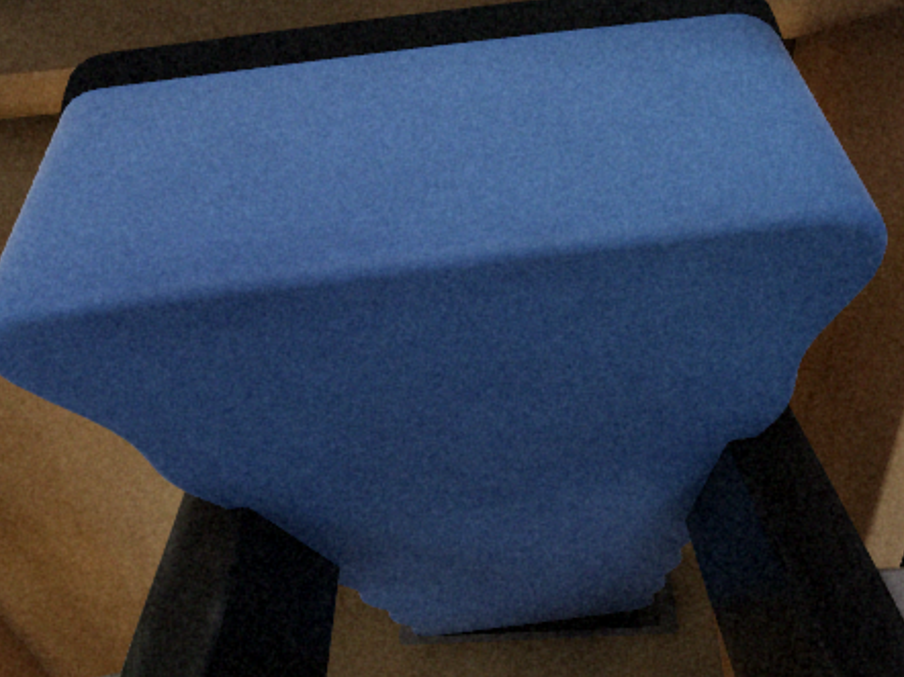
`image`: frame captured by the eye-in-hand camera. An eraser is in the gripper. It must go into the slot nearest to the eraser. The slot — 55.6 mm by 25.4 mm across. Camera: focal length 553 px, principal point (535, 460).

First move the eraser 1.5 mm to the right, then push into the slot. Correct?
No. Tilt the eraser's rear end 2.4 degrees away from the viewer, pivoting on its leading end. Turn it 4.5 degrees clockwise, as seen from its rear end. Then make that move, and push it straight in.
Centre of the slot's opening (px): (536, 575)
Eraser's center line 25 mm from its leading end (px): (521, 541)
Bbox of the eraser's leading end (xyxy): [424, 516, 642, 637]
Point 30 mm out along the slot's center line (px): (531, 527)
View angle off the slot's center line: 16.9 degrees
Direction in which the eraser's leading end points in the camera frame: [0.05, 0.44, 0.90]
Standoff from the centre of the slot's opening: 2.2 mm
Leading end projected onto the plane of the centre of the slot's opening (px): (529, 577)
